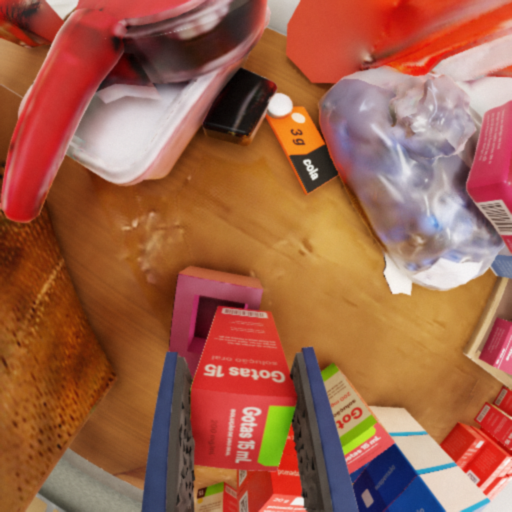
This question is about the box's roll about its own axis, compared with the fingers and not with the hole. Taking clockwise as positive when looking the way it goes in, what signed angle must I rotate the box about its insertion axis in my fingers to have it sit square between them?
-8°
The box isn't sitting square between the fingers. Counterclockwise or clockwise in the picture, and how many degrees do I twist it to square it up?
Counterclockwise, 8°
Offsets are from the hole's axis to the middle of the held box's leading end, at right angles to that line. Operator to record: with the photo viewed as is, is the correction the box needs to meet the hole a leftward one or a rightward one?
Leftward
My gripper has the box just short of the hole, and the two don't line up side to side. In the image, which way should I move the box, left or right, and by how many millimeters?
Left, 16.3 mm
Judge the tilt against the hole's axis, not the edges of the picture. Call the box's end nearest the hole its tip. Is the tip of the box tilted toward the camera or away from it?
toward
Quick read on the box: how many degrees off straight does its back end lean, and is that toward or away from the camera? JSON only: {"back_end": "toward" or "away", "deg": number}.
{"back_end": "away", "deg": 2}
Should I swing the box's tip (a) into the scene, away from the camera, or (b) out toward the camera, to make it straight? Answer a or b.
a
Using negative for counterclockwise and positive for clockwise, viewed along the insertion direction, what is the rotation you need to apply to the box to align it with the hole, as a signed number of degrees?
+4°
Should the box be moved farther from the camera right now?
No
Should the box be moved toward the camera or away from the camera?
toward the camera
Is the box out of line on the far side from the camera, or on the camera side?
On the far side from the camera, 3.1 mm.
